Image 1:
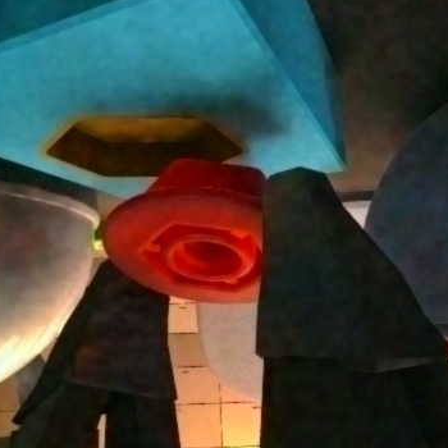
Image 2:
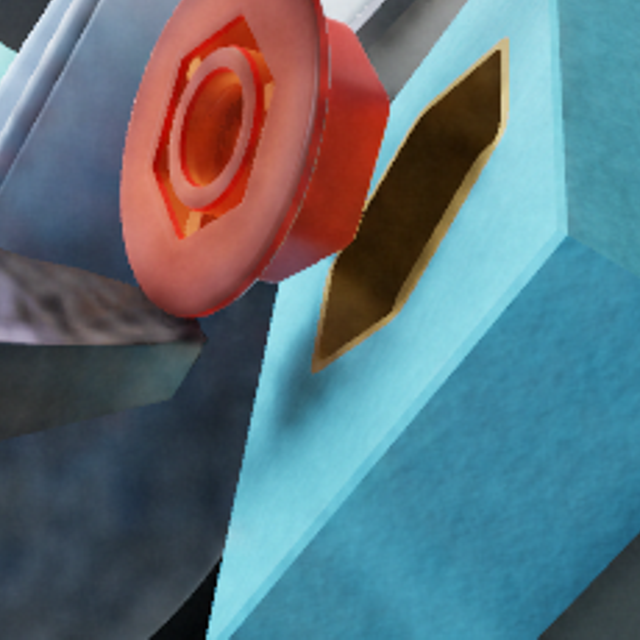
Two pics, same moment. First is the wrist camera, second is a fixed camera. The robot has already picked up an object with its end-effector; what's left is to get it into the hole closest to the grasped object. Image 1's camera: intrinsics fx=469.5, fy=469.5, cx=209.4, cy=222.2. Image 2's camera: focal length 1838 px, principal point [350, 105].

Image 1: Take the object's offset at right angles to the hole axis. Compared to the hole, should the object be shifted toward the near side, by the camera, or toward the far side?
Toward the near side, 7.4 mm.
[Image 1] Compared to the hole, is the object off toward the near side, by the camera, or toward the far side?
Toward the far side, 7.4 mm.
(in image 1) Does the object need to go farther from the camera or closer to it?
Closer to the camera, by 7.4 mm.
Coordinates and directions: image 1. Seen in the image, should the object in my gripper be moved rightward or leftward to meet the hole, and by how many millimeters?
Leftward, 12.0 mm
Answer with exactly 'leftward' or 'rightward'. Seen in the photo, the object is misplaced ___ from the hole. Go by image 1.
rightward
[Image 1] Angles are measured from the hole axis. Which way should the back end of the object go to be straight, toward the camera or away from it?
Away from the camera, by 23°.
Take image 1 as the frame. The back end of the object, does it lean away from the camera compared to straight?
No
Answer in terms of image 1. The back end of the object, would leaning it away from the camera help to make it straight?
Yes
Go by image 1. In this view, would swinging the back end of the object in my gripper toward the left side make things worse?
Yes
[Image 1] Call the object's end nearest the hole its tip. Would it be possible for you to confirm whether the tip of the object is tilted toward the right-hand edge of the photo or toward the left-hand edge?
It is tilted toward the right-hand edge.
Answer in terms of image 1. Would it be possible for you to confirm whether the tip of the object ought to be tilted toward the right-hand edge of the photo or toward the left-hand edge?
It ought to be tilted toward the left-hand edge.
